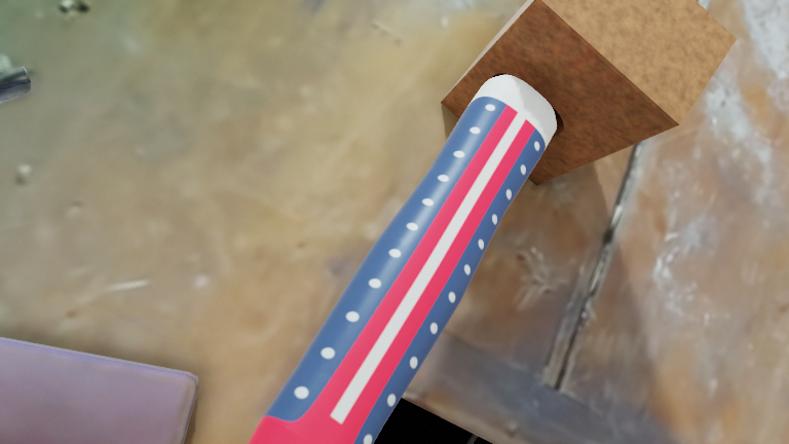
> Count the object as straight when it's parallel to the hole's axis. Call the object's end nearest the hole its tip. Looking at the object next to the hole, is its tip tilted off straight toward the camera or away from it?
Its tip is tilted off away from the camera.
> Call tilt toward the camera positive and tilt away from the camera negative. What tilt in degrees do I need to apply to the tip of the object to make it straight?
+15°
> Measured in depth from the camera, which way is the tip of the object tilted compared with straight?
Away from the camera
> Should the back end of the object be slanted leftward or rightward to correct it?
It should be slanted leftward.
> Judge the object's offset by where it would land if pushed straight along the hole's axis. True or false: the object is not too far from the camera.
True
